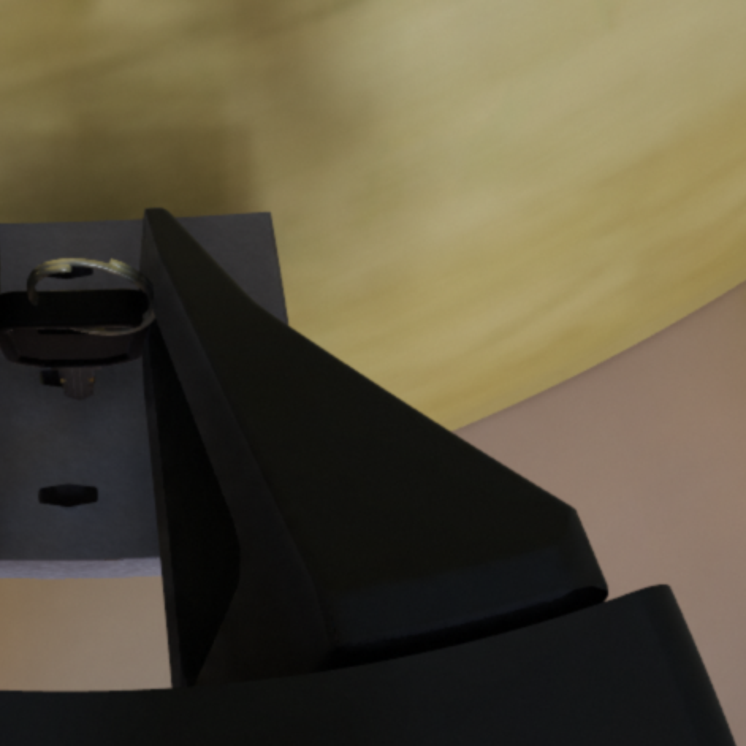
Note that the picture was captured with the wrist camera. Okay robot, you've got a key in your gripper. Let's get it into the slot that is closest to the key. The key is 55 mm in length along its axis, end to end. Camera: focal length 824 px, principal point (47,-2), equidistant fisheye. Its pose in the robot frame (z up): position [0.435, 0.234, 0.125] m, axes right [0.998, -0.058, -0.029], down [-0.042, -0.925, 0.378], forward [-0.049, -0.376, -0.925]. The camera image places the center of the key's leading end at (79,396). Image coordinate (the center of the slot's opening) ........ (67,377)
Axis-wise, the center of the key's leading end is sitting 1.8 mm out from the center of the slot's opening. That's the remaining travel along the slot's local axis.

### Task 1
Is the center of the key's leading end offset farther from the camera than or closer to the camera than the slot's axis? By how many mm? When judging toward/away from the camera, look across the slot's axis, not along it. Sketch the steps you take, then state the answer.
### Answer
Leading end at (79,396), slot at (67,377)
Gap along the axis ≈ 1.8 mm
Pushed straight in, it lands at (79,399)
Its miss has a component of 23.9 px closer to the camera
Scale that way ≈ 5.13 px/mm
Offset = 23.9 / 5.13 = 4.7 mm
So: 4.7 mm closer
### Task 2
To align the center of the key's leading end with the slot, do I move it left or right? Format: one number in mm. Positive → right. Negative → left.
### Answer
-1.6
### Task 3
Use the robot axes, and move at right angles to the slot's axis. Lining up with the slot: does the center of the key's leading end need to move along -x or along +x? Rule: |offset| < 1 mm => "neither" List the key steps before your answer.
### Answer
Move right ≈ -1.6 mm, along [0.99, 0.04, -0.09]
Move farther from the camera ≈ 4.7 mm, along [-0.10, 0.38, -0.92]
x: -1.6 × 0.99 + 4.7 × -0.1 = -2.1 mm
So: -x
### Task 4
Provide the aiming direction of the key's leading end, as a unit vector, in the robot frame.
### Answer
[0.00, -0.91, -0.41]
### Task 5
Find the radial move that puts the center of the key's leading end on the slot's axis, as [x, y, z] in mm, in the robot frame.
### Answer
[-2.1, 1.7, -4.1]
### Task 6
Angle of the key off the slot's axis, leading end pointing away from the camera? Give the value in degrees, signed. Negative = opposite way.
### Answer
2
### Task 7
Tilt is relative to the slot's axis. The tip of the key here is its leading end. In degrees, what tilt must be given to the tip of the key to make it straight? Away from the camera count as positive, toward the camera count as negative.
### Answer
-2°
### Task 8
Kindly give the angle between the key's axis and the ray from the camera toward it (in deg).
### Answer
16
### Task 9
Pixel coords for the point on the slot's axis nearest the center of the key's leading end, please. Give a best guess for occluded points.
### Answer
(67,373)
